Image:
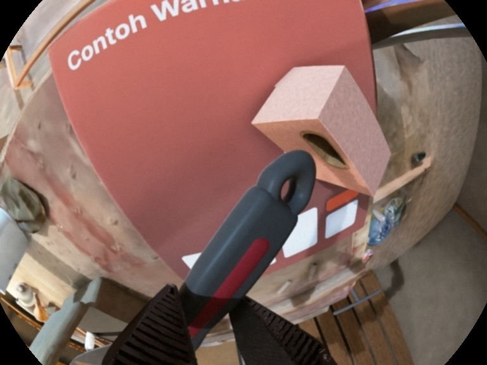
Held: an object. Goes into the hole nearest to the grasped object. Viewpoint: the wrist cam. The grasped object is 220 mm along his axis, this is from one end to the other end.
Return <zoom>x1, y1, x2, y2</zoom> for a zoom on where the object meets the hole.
<zoom>200, 50, 430, 280</zoom>
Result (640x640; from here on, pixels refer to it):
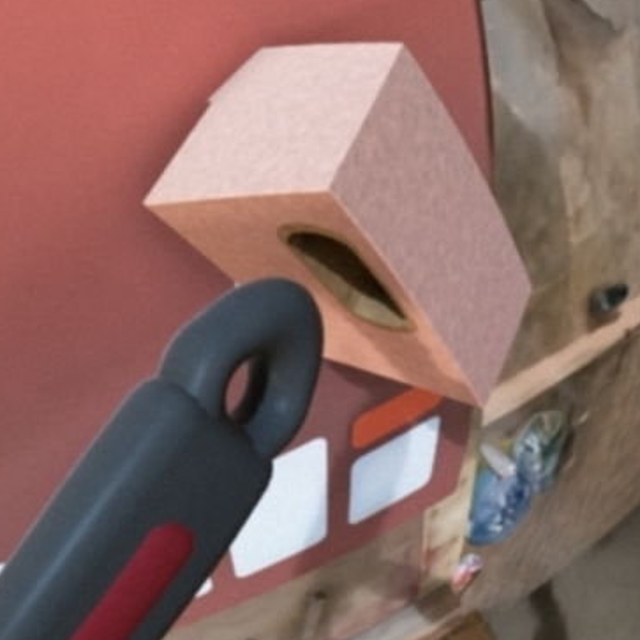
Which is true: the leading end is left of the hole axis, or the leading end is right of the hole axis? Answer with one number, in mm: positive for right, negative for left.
-7.2
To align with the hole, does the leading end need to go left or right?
Right
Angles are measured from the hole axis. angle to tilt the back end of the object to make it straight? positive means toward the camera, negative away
-5°
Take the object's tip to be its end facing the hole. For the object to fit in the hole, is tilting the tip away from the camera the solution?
No
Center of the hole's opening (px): (350, 282)
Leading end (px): (299, 287)
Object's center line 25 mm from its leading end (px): (223, 410)
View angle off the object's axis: 66 degrees
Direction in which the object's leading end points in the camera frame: [0.56, -0.82, 0.10]
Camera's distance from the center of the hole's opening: 9.3 cm
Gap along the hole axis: 5.8 mm
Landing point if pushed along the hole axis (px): (315, 259)
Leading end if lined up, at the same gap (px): (335, 309)
